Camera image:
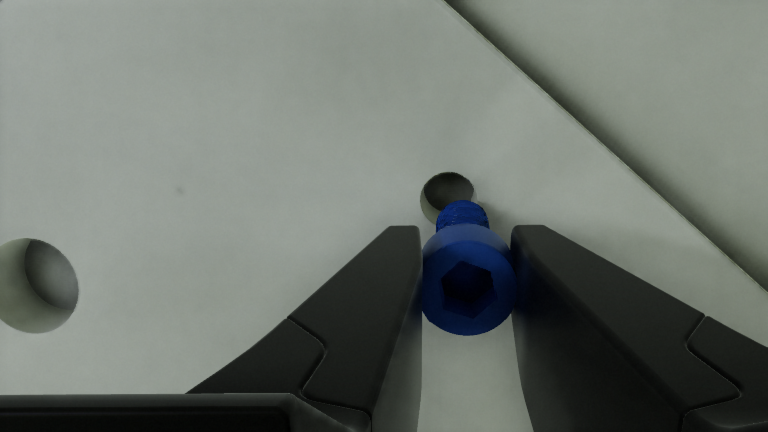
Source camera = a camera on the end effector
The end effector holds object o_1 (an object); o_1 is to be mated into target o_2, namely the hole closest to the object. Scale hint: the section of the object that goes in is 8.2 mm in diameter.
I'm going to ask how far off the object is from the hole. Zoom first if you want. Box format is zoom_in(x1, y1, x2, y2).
zoom_in(370, 140, 530, 300)
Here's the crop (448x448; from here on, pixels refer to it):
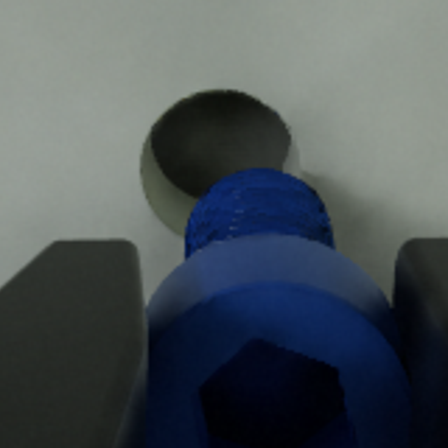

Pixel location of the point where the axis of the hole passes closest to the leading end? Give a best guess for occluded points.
[219, 176]

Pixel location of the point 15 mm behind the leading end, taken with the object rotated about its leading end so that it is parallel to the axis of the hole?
[262, 291]

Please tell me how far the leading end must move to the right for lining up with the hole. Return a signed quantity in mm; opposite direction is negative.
-2.2

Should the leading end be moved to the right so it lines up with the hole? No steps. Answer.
no

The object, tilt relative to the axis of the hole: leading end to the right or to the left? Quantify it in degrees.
0 degrees

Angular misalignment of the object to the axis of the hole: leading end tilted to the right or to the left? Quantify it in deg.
0 degrees

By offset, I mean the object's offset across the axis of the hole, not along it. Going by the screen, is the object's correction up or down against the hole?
The correction is up on the screen.

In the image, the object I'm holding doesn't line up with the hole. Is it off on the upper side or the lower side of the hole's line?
lower

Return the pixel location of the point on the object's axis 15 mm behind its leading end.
[264, 322]

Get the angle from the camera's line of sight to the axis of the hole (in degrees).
9

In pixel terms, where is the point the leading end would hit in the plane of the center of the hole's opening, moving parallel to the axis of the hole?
[257, 225]

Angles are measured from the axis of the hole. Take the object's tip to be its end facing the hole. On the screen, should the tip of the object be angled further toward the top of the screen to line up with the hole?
No

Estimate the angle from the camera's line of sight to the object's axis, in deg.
17

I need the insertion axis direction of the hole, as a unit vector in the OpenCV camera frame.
[0.08, -0.18, 0.98]

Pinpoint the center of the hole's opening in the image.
[219, 168]

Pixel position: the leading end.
[258, 234]

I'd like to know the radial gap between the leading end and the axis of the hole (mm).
4.0
